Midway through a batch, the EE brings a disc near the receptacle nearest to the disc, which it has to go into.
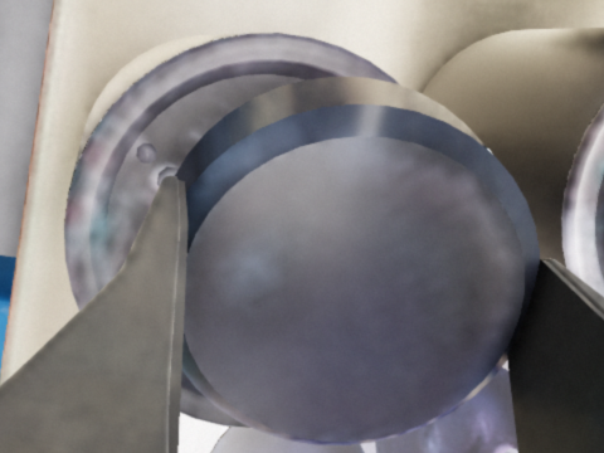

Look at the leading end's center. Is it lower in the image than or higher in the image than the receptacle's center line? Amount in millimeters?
higher, 0.9 mm
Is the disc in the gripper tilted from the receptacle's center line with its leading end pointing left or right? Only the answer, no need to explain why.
right
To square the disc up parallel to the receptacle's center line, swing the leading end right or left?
left
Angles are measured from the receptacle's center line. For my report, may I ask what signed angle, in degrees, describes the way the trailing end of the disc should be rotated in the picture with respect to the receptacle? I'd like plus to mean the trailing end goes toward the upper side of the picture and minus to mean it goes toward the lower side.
+14°
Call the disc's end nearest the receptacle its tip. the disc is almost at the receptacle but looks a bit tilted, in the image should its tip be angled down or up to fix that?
its tip should be angled down.
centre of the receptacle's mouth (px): [268, 236]
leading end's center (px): [332, 244]
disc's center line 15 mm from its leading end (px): [348, 289]
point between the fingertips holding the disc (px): [346, 231]
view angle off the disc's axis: 28°
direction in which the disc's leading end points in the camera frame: [-0.02, -0.34, 0.94]
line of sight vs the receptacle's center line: 16°
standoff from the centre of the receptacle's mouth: 11.0 mm
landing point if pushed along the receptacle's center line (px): [317, 230]
